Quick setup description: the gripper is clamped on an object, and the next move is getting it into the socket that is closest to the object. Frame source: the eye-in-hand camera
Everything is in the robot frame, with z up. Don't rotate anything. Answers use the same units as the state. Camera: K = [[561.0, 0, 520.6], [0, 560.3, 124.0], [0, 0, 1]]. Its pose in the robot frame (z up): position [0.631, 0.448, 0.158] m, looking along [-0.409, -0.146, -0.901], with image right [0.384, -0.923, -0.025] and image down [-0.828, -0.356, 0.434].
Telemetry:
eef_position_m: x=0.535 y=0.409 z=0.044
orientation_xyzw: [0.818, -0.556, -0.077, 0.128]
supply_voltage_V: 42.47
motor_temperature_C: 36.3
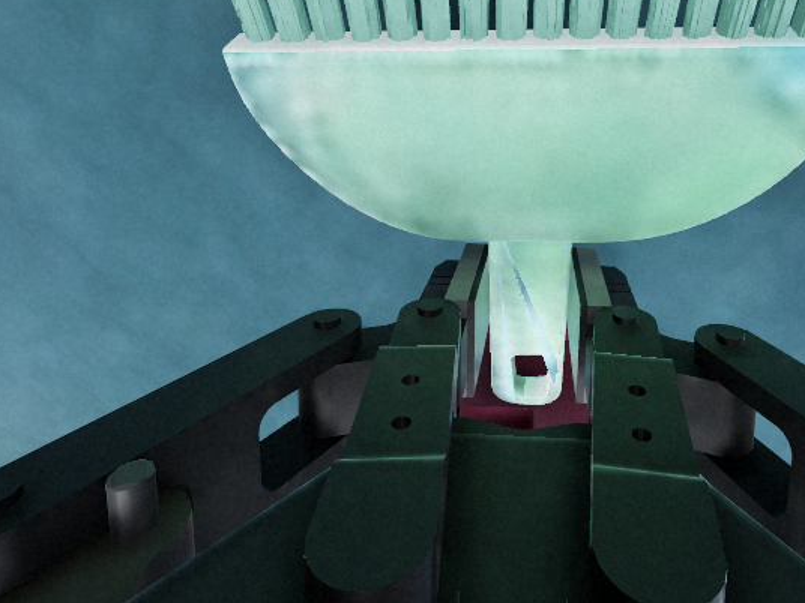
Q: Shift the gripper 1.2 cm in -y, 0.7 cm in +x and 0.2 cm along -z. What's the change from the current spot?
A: x=0.007 y=-0.012 z=-0.002
